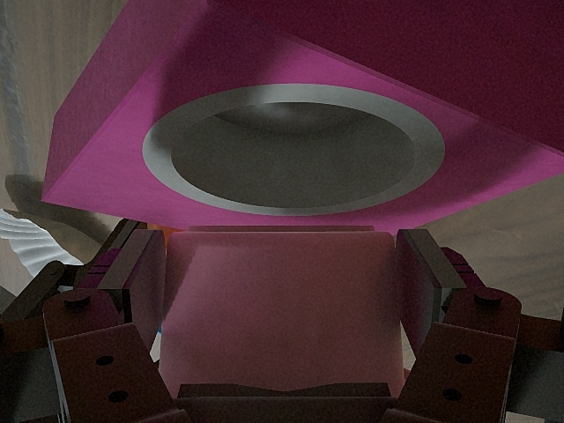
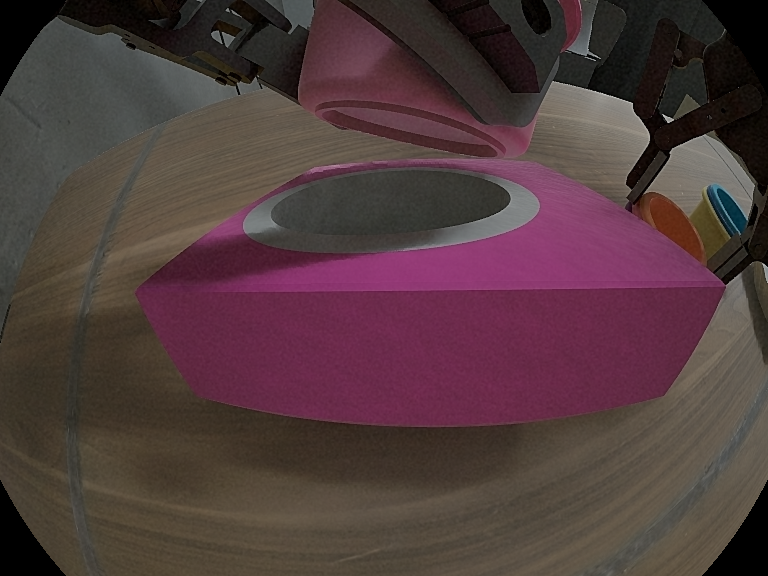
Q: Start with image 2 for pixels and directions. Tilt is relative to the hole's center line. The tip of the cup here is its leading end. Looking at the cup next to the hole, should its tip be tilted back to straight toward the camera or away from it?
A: Its tip should be tilted back away from the camera.
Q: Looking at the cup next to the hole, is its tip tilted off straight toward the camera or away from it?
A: Its tip is tilted off toward the camera.
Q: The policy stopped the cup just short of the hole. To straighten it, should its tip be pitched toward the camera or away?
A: Its tip should be pitched away from the camera.
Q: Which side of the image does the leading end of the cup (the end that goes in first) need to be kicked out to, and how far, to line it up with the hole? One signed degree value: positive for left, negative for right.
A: -16°
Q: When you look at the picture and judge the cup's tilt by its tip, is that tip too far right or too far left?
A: The tip is too far left.
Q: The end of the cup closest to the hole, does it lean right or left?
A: It leans left.
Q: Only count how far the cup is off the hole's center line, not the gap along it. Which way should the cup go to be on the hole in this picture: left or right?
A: left
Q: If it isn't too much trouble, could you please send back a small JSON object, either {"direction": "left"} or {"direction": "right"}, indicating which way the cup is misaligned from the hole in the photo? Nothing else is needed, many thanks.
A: {"direction": "right"}
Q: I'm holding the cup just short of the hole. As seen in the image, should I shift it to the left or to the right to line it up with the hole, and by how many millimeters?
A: To the left, 6 mm
